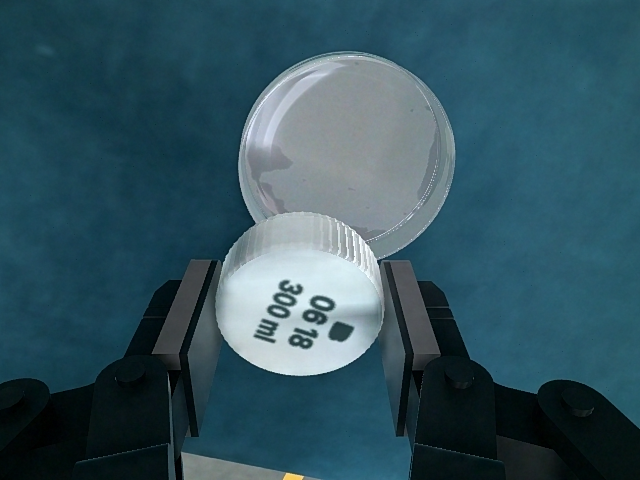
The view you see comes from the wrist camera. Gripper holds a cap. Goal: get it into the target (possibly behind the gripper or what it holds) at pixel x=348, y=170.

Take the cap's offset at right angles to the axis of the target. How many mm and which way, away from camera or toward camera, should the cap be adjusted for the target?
19 mm toward the camera.
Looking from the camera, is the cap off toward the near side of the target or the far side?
Far side
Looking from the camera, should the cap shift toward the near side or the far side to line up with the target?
Near side
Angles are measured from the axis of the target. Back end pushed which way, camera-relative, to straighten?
Toward the camera.
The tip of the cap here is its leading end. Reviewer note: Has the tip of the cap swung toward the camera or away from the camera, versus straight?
The tip has swung 5° toward the camera.
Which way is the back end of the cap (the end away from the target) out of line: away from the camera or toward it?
Away from the camera
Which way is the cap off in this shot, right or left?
It's off to the left.
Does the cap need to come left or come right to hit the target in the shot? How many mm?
Right, 20 mm
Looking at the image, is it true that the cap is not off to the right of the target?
Yes
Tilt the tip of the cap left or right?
Left
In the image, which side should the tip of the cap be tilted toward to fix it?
Left
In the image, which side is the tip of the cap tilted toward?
Right
